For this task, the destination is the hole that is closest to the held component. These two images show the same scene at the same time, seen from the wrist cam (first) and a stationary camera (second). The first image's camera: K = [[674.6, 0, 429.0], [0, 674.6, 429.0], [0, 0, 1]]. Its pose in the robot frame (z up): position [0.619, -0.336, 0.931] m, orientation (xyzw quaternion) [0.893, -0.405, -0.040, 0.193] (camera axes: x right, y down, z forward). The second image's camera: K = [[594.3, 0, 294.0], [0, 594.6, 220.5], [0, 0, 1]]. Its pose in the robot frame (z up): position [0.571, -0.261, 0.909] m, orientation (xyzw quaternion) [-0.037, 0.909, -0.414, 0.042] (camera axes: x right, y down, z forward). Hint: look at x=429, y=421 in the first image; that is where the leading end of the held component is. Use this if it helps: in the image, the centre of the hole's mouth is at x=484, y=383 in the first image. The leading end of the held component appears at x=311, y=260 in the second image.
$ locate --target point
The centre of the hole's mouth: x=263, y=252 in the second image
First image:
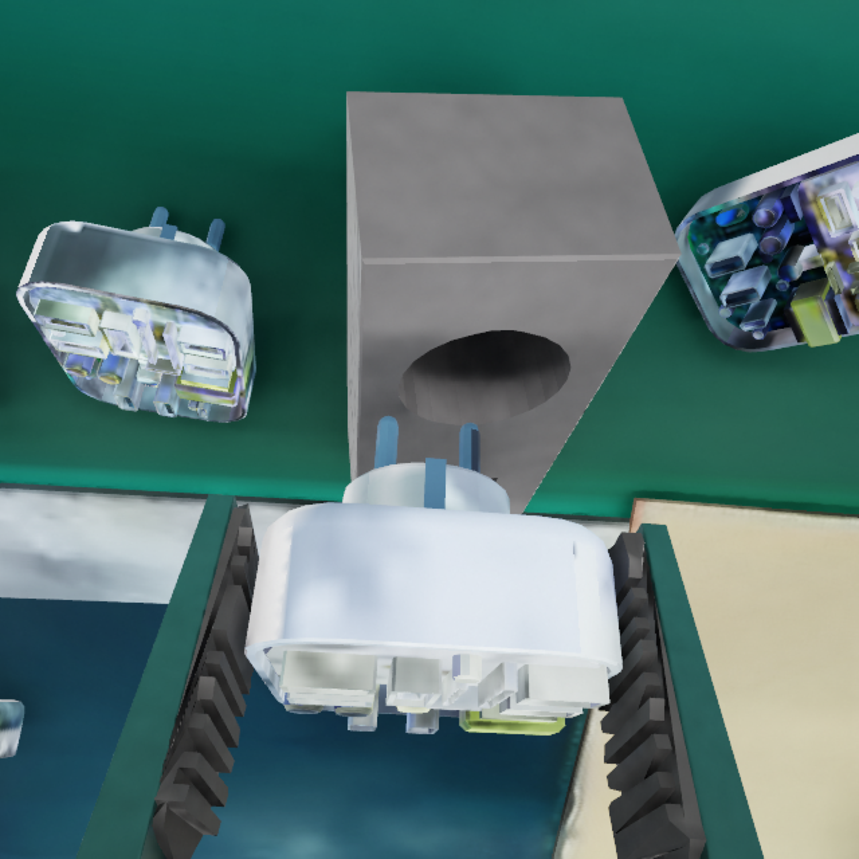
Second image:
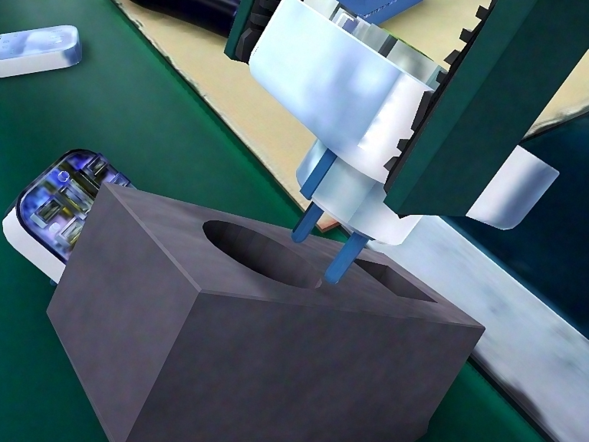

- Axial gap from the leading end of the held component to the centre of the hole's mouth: 0.59 cm
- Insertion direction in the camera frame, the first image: [-0.11, -0.88, 0.46]
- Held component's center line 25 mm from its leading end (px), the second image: x=359, y=191
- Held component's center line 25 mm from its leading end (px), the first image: x=425, y=522
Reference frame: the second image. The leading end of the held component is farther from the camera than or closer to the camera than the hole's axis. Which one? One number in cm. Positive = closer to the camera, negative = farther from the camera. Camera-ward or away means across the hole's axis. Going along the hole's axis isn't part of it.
0.41
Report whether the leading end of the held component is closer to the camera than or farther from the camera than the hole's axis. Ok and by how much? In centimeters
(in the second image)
0.41 cm closer
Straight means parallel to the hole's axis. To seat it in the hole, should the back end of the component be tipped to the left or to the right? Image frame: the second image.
left
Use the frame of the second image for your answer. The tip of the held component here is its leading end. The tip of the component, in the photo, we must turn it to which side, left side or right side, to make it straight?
right
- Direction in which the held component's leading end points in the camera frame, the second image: [-0.53, 0.79, 0.31]
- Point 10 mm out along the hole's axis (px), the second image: x=277, y=224
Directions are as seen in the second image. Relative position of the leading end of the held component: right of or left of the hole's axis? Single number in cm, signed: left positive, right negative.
-1.37
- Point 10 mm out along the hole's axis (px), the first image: x=491, y=420
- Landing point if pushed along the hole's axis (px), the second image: x=302, y=277
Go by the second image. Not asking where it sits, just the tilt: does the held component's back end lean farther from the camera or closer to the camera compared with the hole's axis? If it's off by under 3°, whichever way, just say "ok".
Closer
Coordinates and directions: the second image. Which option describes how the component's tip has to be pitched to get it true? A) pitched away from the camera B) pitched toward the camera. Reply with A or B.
B
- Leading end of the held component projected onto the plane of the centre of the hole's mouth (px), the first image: x=426, y=399
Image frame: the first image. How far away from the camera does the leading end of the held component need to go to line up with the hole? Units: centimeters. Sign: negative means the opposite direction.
-0.33
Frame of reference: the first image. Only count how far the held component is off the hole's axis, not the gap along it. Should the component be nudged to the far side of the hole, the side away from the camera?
No
